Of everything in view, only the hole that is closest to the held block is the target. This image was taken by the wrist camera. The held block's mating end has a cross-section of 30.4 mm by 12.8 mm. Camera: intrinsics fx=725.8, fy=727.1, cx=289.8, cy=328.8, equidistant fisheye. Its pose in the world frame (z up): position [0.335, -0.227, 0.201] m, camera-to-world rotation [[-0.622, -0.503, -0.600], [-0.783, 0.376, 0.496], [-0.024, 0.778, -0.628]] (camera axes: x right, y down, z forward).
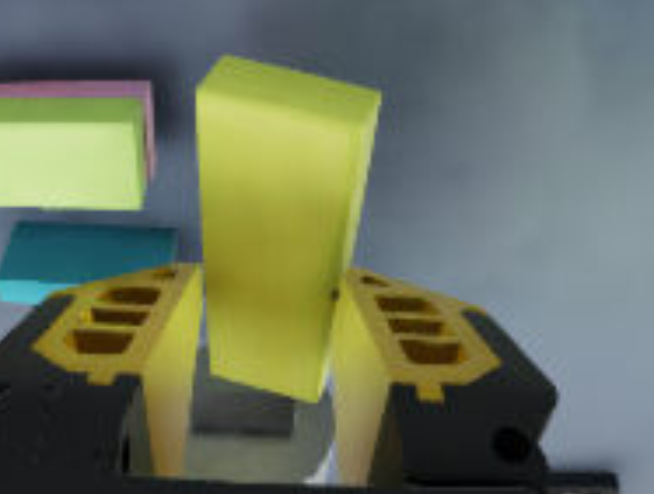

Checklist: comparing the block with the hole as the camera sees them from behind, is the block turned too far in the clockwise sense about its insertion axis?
Yes

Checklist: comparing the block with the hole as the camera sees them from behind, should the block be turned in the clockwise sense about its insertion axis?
No

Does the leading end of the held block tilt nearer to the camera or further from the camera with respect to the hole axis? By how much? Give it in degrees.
Further, 4 degrees

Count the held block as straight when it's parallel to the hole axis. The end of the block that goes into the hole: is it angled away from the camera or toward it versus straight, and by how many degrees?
Away from the camera, 4°

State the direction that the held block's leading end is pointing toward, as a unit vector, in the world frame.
[-0.74, 0.66, -0.07]

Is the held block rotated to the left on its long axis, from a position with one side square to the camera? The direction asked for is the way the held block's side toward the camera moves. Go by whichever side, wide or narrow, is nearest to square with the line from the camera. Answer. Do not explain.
Yes

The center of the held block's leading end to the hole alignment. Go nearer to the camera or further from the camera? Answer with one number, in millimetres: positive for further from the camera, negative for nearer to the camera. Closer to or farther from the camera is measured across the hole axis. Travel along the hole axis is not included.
0

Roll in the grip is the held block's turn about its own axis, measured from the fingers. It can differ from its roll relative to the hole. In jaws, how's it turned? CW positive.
+17°

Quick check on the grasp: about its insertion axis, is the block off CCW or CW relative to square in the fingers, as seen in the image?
CW

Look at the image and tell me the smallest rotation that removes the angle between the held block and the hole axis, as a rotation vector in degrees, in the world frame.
[3, 3, -1]

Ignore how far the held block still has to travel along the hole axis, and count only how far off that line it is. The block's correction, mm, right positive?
-8 mm

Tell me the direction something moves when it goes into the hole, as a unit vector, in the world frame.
[-0.74, 0.68, 0.00]
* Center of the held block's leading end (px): [270, 373]
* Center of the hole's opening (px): [240, 415]
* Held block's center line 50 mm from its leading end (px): [278, 251]
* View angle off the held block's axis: 31 degrees
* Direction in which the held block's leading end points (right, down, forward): [-0.06, 0.57, 0.82]
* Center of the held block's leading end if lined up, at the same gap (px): [241, 372]
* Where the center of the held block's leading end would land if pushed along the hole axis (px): [267, 415]
